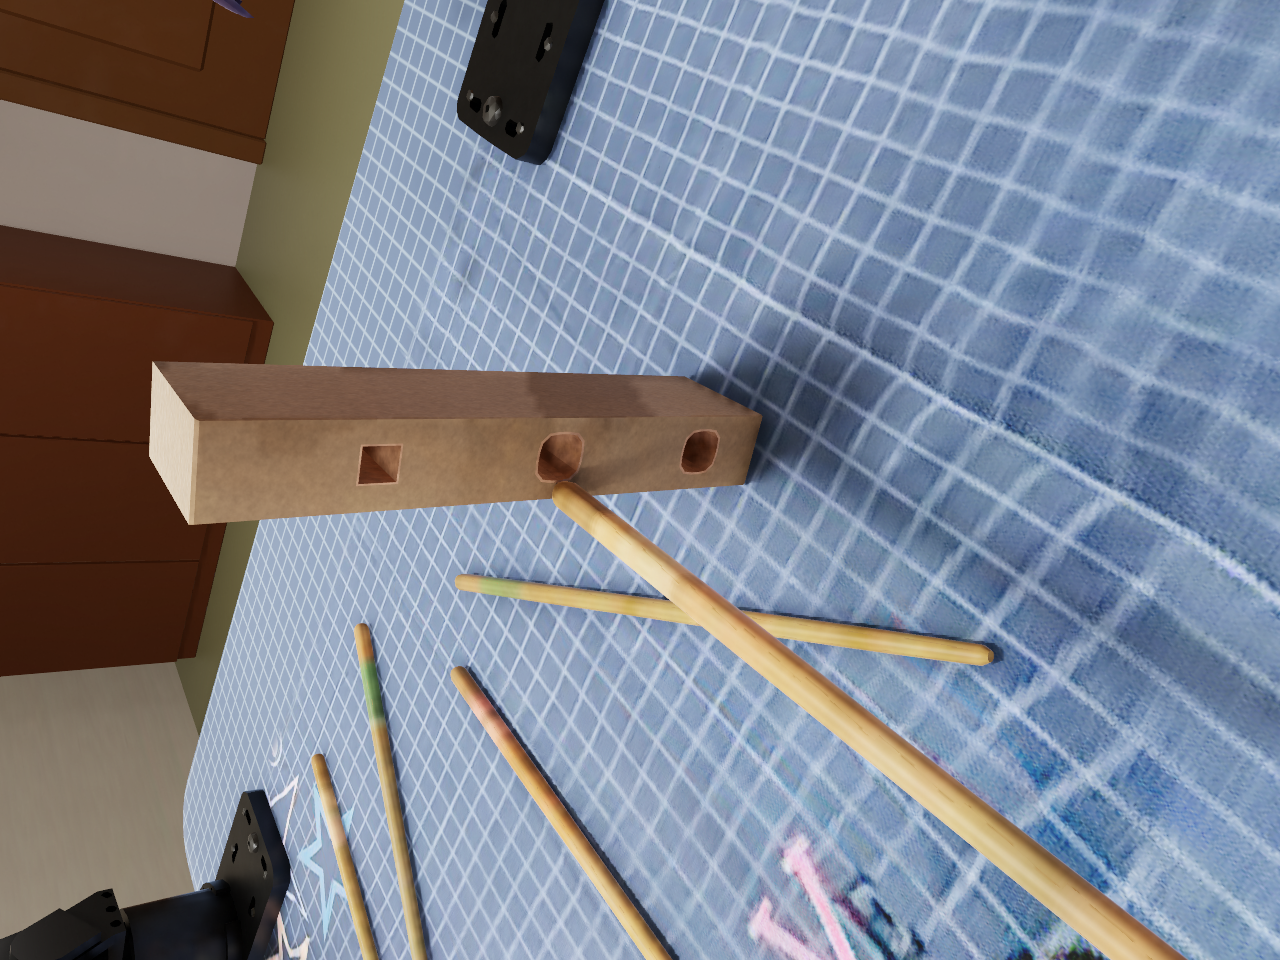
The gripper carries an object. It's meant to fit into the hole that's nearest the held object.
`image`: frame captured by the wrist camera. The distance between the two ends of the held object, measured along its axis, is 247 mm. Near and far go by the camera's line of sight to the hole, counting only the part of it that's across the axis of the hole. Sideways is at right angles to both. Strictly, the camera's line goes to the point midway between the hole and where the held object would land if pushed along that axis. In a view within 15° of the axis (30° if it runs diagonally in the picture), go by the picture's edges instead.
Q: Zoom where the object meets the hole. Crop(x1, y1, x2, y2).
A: crop(470, 410, 640, 580)
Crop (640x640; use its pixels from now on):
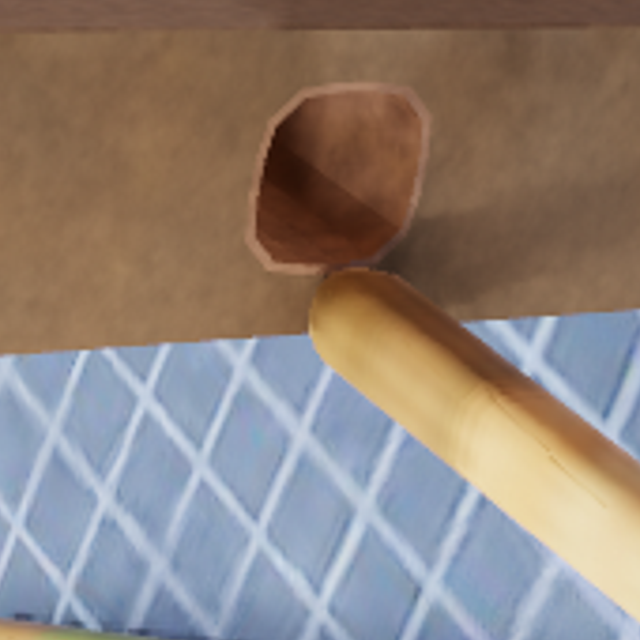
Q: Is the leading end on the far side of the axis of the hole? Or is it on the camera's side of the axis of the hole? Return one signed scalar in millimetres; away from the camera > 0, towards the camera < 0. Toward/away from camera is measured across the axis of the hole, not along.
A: +5.7
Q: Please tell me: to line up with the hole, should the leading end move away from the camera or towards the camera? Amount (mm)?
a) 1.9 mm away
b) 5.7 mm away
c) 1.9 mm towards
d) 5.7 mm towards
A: d
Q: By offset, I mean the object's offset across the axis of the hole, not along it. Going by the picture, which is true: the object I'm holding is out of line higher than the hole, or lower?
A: lower
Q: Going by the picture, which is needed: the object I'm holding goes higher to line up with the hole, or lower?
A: higher
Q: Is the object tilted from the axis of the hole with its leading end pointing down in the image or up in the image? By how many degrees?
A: 1° up
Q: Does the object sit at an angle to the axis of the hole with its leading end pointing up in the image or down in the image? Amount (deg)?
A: 1° up
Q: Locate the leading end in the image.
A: (339, 302)
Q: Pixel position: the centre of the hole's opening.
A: (339, 178)
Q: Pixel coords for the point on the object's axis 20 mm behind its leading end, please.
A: (496, 427)
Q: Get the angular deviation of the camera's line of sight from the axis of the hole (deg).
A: 40
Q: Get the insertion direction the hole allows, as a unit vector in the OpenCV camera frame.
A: [-0.59, -0.39, 0.71]
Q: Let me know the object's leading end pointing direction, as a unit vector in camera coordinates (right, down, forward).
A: [-0.57, -0.40, 0.72]
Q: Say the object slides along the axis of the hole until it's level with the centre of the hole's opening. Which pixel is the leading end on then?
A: (332, 296)
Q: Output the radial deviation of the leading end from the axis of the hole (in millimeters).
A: 8.9
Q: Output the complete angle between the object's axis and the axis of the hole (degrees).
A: 1
